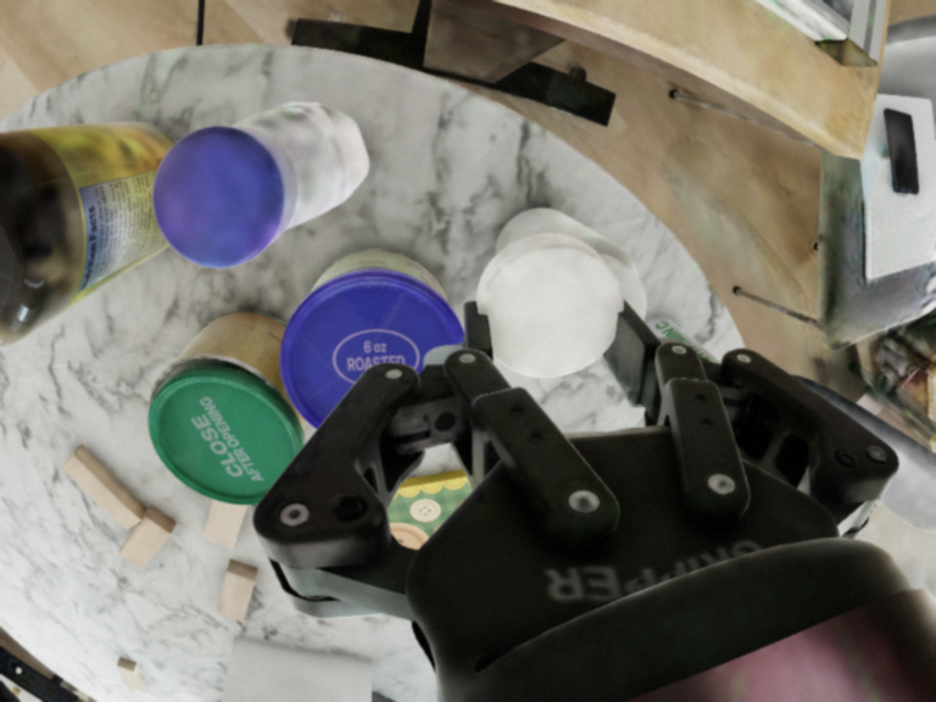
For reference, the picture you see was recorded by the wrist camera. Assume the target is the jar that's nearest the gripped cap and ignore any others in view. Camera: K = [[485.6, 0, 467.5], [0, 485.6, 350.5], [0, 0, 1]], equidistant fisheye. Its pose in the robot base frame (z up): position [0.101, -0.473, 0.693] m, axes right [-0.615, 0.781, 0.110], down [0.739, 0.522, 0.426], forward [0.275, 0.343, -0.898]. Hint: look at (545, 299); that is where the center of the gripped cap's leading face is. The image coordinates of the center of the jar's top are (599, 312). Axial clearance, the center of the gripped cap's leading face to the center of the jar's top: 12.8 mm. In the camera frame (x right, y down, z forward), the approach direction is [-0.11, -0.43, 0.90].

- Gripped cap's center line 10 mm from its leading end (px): (551, 311)
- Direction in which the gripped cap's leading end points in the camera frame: [-0.04, -0.48, 0.87]
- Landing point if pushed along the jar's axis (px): (536, 287)
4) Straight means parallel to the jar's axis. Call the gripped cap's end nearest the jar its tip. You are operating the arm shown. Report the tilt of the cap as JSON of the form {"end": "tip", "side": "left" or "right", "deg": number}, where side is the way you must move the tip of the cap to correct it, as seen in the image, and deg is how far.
{"end": "tip", "side": "left", "deg": 4.2}
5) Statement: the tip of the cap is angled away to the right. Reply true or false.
true
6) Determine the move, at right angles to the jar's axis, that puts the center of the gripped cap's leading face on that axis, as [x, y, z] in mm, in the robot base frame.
[-7.8, 26.5, 0.0]
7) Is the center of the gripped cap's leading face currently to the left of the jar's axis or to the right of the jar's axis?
Left
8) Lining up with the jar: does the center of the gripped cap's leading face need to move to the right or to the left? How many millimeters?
Right, 25.7 mm
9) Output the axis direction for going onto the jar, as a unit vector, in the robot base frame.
[0.00, 0.00, -1.00]
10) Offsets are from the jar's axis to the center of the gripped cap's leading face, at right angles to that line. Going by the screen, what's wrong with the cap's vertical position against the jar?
It's high
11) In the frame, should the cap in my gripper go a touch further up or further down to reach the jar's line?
down
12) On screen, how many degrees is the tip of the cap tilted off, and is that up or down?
3.6°, up
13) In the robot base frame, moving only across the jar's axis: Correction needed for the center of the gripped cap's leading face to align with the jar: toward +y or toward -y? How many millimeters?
+y, 26.5 mm
